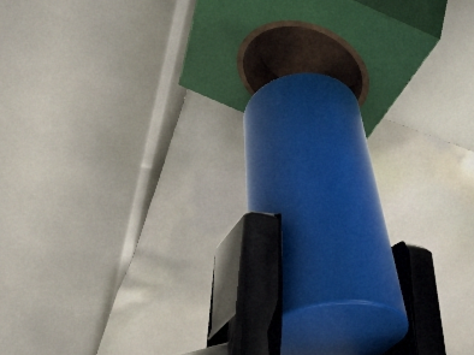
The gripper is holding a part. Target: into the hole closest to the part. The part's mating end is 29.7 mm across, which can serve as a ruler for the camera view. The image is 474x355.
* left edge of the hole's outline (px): [243, 55]
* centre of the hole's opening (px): [301, 76]
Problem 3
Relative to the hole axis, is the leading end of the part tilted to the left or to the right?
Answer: left
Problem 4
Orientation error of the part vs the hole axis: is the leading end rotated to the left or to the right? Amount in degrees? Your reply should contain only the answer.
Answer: 19° left
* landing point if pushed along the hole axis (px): [314, 79]
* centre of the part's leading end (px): [301, 117]
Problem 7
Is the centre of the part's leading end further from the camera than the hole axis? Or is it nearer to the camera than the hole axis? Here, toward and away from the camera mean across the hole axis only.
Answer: nearer
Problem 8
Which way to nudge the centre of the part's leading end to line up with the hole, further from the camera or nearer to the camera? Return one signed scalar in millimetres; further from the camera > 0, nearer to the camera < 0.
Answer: 0.8
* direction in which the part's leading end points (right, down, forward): [-0.06, -0.77, 0.64]
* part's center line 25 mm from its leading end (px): [311, 192]
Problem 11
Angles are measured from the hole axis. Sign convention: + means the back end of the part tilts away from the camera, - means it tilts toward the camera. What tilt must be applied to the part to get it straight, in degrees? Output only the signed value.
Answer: +8
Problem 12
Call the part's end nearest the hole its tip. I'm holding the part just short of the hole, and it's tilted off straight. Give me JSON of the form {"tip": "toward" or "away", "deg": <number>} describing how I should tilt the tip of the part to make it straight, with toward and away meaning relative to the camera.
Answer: {"tip": "toward", "deg": 8}
